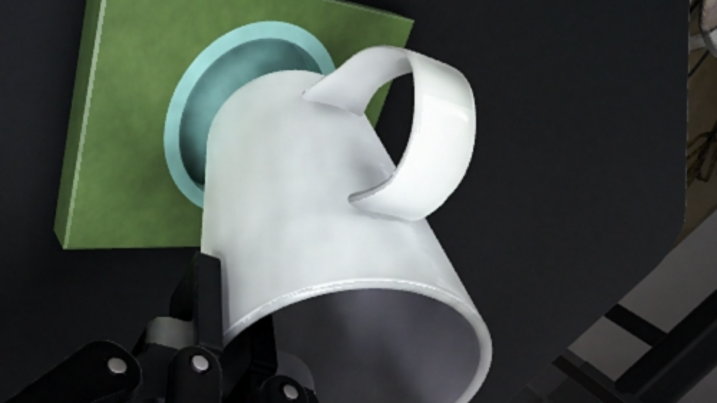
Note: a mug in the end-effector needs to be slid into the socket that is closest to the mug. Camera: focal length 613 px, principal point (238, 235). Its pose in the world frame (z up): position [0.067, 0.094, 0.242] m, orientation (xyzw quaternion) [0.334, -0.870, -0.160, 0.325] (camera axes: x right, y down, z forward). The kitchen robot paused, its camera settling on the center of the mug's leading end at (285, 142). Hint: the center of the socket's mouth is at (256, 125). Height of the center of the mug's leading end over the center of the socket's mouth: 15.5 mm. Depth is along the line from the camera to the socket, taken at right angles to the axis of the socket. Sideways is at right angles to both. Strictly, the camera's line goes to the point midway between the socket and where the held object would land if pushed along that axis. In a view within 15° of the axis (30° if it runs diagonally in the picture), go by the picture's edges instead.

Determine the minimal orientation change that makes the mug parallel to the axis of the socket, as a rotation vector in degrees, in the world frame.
[22, -9, 0]
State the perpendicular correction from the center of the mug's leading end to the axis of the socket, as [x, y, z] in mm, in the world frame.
[6.3, 2.6, 0.0]
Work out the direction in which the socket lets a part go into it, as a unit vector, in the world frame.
[0.00, 0.00, -1.00]
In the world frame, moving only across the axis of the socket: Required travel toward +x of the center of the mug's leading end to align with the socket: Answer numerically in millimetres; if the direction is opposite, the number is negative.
6.3
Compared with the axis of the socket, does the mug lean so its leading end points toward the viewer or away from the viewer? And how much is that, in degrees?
Away, 13 deg
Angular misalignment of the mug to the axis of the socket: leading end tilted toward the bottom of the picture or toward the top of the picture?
Up
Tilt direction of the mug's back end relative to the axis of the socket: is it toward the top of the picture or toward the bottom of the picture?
Down
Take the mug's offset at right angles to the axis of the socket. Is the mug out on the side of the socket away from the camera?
Yes
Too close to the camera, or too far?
Too far.
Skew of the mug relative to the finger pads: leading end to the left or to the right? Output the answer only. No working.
Left
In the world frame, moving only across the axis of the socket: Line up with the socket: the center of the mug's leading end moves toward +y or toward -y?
+y
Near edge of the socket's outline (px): (196, 80)
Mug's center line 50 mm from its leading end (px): (302, 213)
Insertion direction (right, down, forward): [-0.46, -0.50, 0.74]
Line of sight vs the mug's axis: 33 deg
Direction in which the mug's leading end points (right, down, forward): [-0.07, -0.65, 0.76]
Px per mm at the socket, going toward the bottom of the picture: 2.2
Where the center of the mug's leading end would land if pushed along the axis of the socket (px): (268, 129)
